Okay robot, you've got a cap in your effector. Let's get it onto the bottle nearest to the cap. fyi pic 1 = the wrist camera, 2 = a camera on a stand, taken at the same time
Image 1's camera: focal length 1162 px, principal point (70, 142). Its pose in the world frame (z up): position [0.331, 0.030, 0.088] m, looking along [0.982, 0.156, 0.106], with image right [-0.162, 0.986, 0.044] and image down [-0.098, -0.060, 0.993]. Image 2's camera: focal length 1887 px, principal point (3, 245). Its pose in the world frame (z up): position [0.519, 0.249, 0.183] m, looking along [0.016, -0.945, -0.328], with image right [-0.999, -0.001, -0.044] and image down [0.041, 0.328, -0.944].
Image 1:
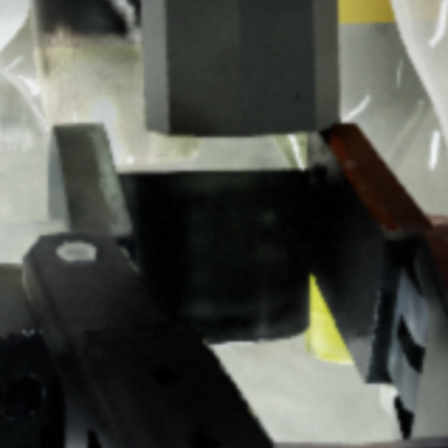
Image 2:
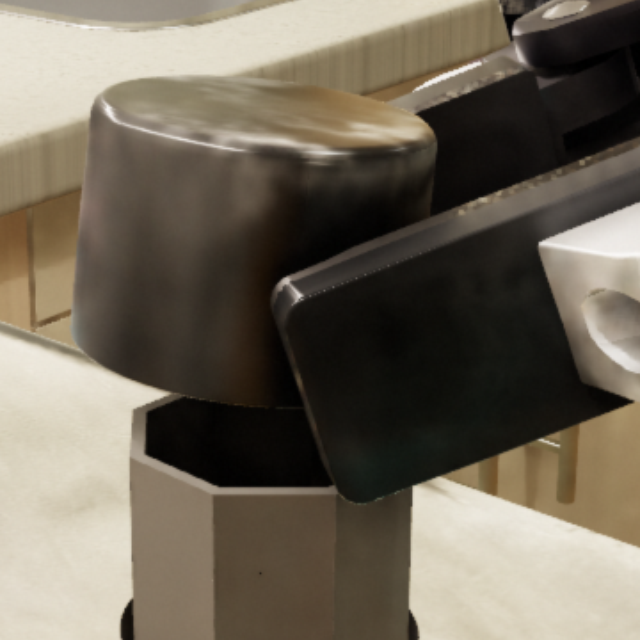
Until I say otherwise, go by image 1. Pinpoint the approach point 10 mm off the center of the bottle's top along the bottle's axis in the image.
(243, 193)
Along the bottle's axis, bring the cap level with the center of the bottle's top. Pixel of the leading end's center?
(196, 128)
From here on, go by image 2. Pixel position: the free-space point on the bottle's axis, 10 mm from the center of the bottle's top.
(268, 336)
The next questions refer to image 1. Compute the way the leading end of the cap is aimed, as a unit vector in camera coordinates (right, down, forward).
[-0.02, -1.00, 0.02]
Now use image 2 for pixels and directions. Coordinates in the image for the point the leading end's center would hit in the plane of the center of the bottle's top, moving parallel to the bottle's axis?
(238, 406)
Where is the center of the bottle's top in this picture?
(268, 432)
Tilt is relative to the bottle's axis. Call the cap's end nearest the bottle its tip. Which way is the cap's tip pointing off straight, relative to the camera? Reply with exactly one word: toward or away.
toward
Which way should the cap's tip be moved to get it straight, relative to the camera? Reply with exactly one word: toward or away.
away
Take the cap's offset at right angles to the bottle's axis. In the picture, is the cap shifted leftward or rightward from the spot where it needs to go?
It's shifted leftward.
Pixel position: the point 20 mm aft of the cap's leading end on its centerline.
(261, 153)
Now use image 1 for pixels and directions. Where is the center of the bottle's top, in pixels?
(241, 127)
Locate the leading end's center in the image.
(197, 169)
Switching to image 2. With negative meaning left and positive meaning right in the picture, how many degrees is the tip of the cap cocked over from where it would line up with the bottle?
-6.6°
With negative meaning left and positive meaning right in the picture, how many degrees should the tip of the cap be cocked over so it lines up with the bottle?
6.6°
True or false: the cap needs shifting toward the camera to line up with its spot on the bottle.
True
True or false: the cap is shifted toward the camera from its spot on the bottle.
False
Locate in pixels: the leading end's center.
(238, 348)
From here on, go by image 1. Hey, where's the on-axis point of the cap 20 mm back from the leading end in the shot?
(200, 302)
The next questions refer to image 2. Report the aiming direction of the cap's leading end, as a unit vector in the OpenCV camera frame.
[-0.08, 0.95, 0.29]
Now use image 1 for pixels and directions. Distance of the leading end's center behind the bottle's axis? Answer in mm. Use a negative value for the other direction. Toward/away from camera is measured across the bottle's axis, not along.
0
